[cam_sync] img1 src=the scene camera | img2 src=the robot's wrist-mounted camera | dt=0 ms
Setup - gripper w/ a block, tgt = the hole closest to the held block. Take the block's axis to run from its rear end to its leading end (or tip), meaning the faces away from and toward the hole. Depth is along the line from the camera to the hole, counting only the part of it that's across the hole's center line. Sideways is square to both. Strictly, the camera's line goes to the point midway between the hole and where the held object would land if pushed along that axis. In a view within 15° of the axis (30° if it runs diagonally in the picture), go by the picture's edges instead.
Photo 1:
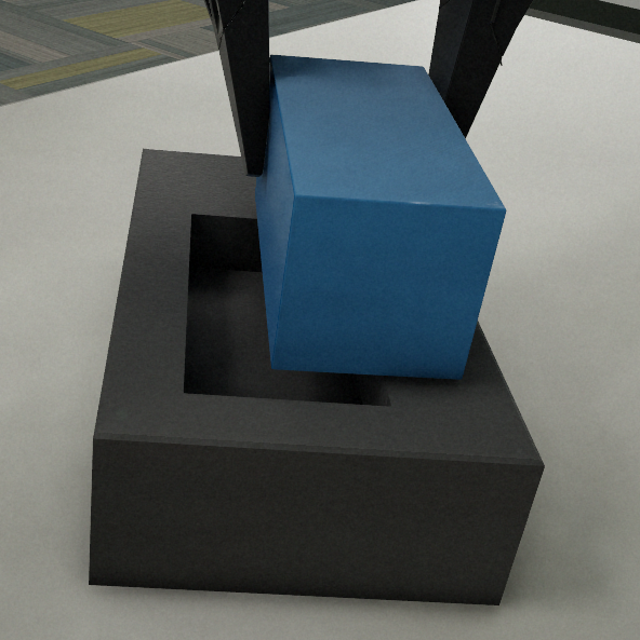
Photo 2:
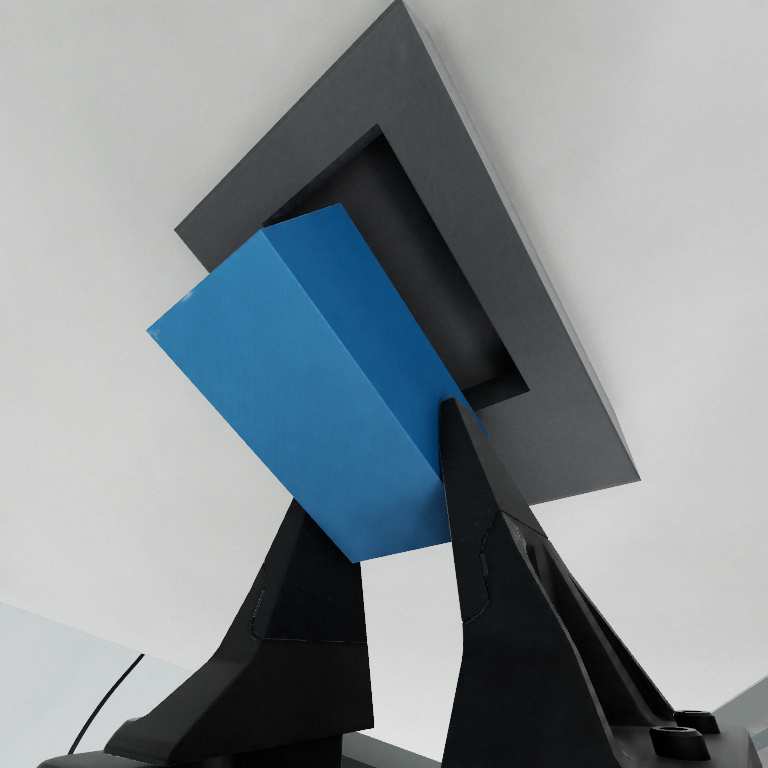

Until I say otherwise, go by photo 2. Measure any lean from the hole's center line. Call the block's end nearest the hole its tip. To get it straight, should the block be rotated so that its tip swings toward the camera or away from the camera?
Toward the camera
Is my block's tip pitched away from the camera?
Yes.
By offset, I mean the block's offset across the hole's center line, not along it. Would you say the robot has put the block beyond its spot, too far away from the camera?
Yes
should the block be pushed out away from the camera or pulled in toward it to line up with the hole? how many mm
pulled in toward the camera, 18.3 mm
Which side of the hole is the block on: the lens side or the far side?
the far side
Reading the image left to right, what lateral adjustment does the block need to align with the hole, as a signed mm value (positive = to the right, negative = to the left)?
+0.9 mm
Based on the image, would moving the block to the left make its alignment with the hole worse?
Yes
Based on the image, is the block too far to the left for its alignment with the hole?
Yes
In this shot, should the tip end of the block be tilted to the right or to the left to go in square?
It should be tilted to the left.
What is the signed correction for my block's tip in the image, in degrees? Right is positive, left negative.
-2°
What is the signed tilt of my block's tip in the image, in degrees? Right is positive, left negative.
2°
